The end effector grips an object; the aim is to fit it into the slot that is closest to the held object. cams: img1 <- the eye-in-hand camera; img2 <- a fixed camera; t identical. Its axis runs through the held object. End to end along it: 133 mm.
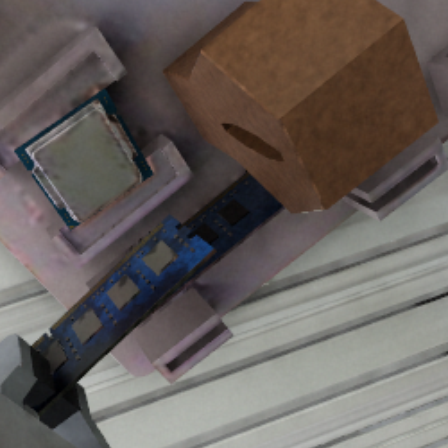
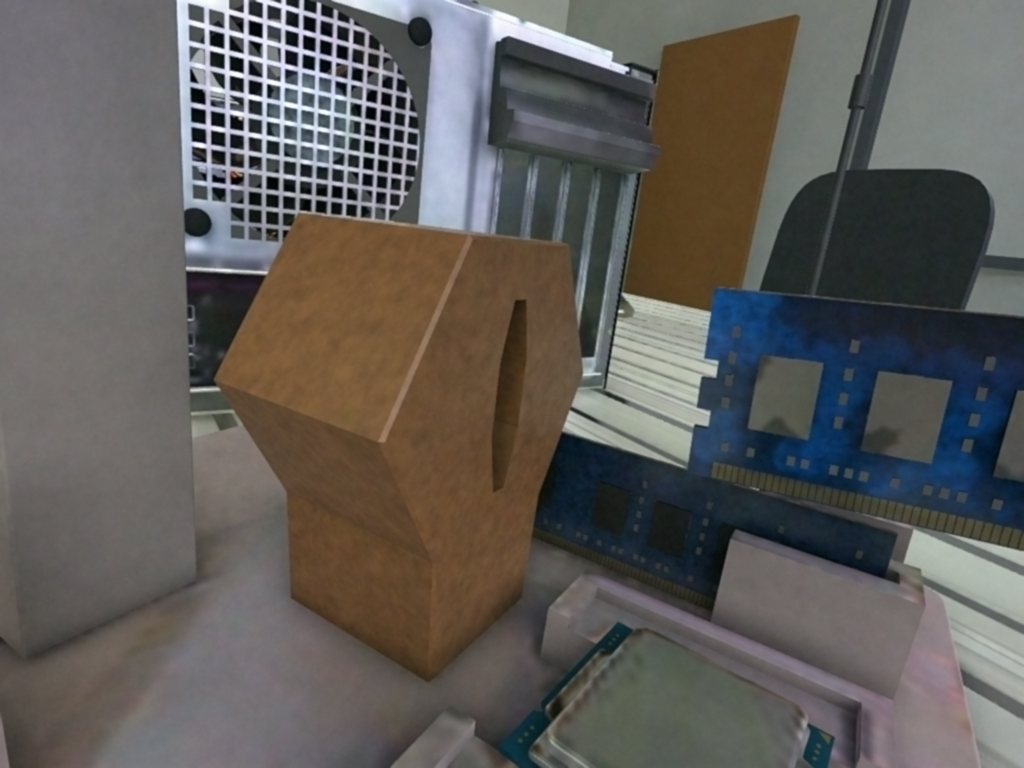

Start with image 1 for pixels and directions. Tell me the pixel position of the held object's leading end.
[191, 231]
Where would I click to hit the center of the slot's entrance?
[250, 140]
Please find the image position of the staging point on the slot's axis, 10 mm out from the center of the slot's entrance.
[223, 162]
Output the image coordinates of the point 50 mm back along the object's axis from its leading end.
[70, 345]
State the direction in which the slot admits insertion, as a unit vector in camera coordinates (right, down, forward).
[0.78, -0.62, -0.09]
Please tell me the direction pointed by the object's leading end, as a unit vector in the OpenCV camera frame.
[0.72, -0.69, -0.09]
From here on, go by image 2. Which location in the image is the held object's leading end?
[700, 382]
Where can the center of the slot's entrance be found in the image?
[509, 399]
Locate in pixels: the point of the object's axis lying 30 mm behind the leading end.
[927, 420]
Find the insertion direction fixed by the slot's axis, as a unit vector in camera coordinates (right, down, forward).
[-0.84, -0.23, 0.49]
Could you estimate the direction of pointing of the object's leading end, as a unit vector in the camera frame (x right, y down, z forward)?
[-0.88, -0.17, 0.44]
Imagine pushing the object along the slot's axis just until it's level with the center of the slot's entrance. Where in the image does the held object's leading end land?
[532, 343]
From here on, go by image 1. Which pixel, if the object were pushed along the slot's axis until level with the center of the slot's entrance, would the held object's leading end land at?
[275, 164]
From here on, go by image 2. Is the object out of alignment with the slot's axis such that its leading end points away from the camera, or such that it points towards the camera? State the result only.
towards
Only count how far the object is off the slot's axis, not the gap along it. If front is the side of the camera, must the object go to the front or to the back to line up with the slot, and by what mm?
To the front, 3.2 mm.
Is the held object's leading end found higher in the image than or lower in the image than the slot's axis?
higher
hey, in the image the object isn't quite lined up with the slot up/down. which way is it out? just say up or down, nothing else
up
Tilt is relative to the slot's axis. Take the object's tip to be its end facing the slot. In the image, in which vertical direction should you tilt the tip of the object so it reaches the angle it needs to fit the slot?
Up
